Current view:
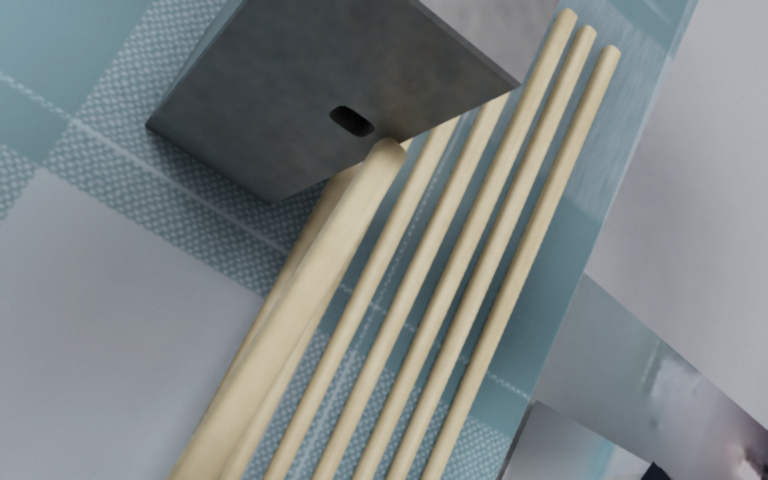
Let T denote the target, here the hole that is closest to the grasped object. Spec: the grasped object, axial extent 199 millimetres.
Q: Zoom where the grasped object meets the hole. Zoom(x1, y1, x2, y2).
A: zoom(200, 80, 490, 370)
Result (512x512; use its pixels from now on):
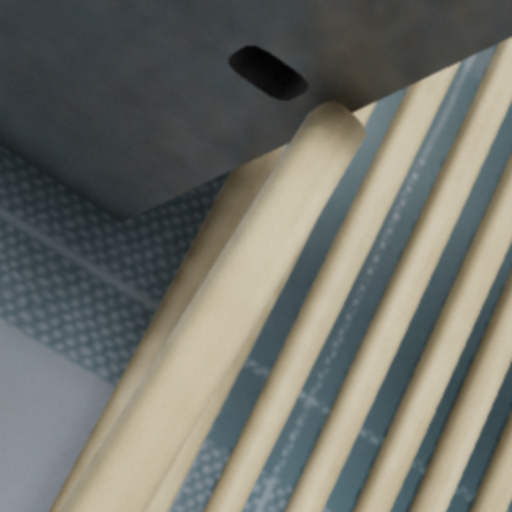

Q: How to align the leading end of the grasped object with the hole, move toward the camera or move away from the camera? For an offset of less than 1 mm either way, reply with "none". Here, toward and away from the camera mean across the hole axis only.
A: none

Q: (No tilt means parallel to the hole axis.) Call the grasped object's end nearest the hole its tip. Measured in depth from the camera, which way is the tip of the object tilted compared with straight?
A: Away from the camera

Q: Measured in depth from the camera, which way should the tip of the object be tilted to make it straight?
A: Toward the camera

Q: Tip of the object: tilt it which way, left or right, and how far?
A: 4° to the left

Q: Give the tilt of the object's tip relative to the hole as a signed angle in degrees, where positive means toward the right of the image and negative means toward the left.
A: +4°
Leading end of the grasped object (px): (338, 122)
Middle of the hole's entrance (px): (267, 73)
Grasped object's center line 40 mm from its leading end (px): (155, 423)
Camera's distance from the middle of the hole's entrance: 14.3 cm
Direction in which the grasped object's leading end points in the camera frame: [0.40, -0.72, 0.57]
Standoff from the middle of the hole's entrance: 0.1 cm
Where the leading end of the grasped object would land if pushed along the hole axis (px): (342, 114)
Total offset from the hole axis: 0.9 cm
